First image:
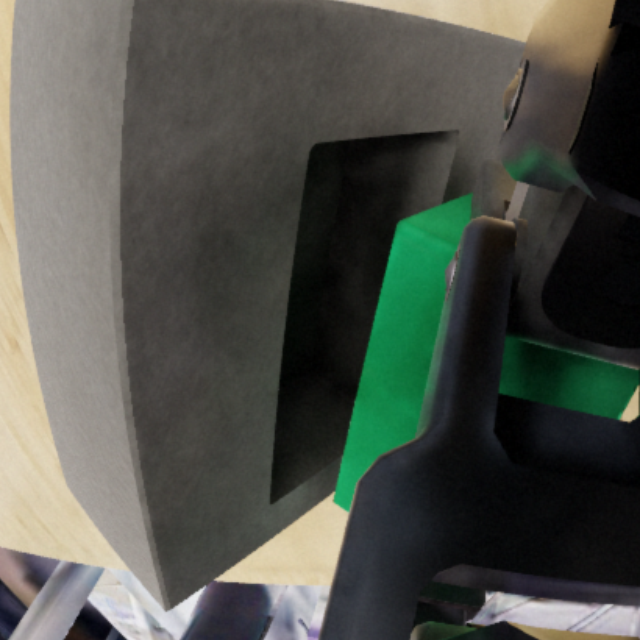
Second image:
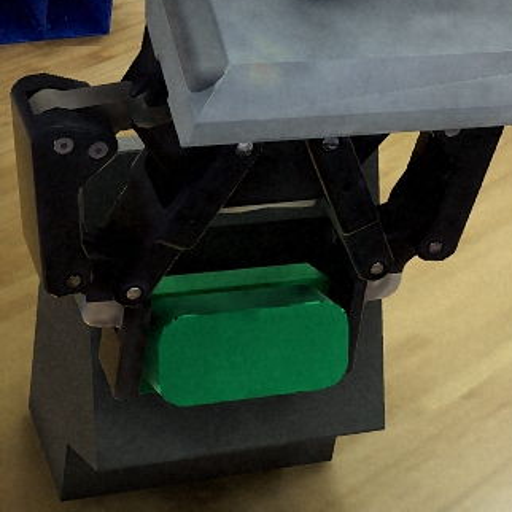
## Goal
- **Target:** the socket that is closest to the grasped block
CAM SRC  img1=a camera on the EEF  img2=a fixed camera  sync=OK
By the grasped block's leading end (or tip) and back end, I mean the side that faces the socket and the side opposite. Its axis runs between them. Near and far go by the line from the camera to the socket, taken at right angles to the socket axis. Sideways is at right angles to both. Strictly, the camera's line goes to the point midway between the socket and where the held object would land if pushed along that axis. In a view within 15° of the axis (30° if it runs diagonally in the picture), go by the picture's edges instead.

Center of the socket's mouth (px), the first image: [358, 328]
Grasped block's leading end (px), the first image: [404, 354]
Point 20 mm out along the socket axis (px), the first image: [454, 387]
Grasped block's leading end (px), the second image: [215, 319]
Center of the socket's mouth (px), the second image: [234, 280]
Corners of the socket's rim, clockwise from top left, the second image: [127, 234], [331, 215], [334, 323], [133, 347]
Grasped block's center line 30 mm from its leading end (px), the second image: [245, 344]
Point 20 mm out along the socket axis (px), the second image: [255, 290]
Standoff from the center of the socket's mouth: 4.1 mm
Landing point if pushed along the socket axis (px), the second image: [211, 316]
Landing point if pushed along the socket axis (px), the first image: [387, 344]

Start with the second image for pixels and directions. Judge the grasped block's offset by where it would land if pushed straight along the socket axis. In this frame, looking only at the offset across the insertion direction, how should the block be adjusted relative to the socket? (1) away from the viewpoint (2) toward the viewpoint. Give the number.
1
